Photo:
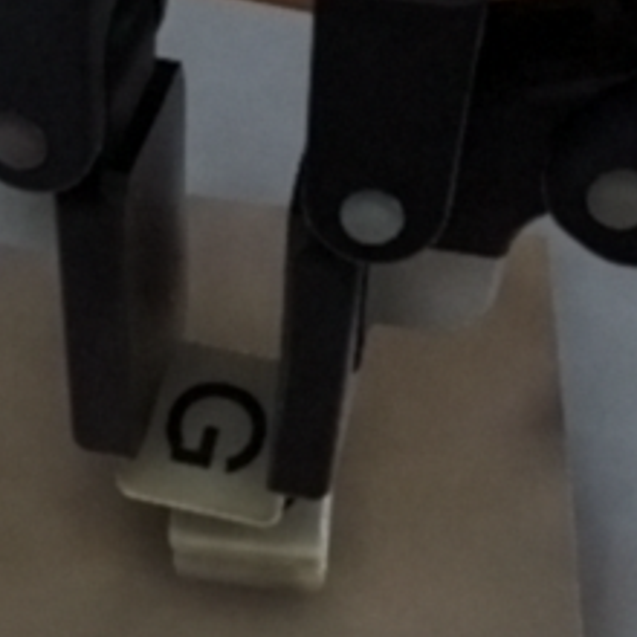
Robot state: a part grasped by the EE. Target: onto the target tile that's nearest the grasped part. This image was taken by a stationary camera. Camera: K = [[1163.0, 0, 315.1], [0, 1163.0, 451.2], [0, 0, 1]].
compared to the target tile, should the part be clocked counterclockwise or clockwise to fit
counterclockwise
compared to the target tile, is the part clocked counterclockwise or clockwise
clockwise
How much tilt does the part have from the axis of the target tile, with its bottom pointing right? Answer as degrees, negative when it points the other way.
5
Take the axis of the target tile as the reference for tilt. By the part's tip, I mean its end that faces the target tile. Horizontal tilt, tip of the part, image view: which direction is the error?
Right
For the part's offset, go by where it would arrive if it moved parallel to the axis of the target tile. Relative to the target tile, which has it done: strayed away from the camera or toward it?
toward
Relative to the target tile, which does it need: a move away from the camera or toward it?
away
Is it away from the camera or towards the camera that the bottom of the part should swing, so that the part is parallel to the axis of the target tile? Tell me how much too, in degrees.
towards, 24°
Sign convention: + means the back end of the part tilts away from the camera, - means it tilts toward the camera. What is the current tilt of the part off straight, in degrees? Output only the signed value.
-24
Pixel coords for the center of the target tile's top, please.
[254, 475]
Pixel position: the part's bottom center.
[217, 434]
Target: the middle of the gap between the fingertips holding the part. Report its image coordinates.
[217, 415]
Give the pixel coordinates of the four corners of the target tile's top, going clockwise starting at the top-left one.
[189, 407], [335, 425], [324, 549], [166, 530]
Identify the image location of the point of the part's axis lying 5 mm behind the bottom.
[213, 424]
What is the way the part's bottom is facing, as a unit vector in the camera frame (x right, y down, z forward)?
[0.01, 0.21, 0.98]
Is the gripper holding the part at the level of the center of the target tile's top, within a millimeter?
no
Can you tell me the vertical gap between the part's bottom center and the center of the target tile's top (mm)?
9.8 mm
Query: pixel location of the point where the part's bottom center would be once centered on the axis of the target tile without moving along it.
[258, 428]
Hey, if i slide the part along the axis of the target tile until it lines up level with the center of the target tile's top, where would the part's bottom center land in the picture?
[214, 481]
